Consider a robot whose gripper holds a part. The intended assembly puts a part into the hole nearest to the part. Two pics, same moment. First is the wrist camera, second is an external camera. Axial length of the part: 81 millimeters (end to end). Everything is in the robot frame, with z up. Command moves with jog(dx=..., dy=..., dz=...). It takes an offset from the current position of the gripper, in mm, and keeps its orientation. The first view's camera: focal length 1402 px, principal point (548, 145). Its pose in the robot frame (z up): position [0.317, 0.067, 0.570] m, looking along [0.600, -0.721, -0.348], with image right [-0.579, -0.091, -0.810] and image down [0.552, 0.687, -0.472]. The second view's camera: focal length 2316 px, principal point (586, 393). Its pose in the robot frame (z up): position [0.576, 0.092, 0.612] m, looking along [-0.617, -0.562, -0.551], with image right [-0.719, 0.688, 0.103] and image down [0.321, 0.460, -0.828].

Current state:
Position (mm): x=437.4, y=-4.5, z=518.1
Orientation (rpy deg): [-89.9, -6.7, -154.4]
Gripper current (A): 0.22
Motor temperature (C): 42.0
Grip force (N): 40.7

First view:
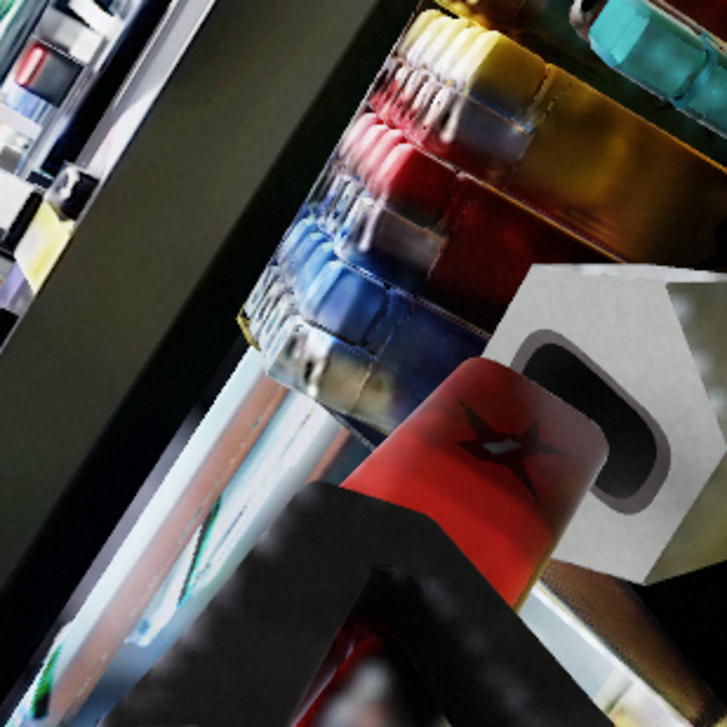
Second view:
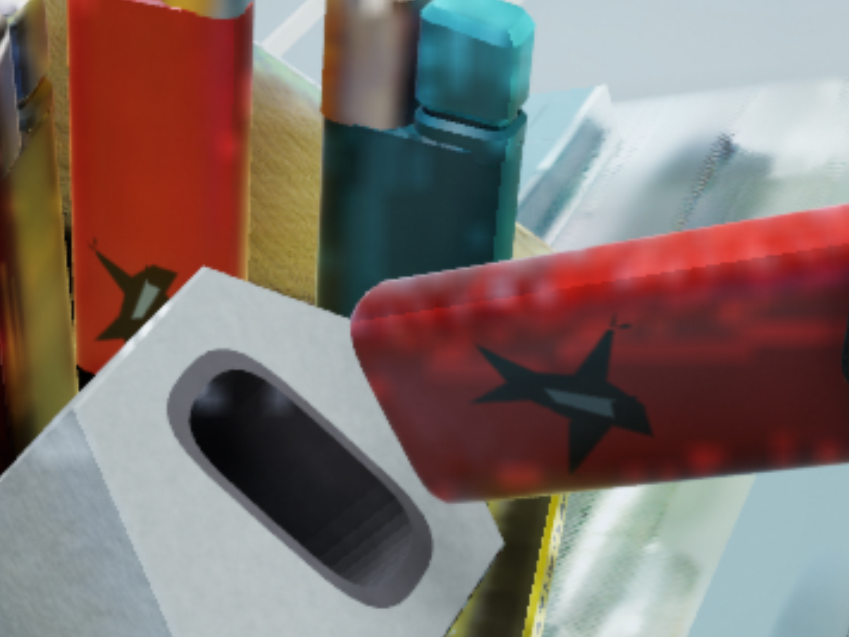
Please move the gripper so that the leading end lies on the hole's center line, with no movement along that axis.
jog(dx=2.9, dy=0.6, dz=0.1)
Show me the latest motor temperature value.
42.0 C
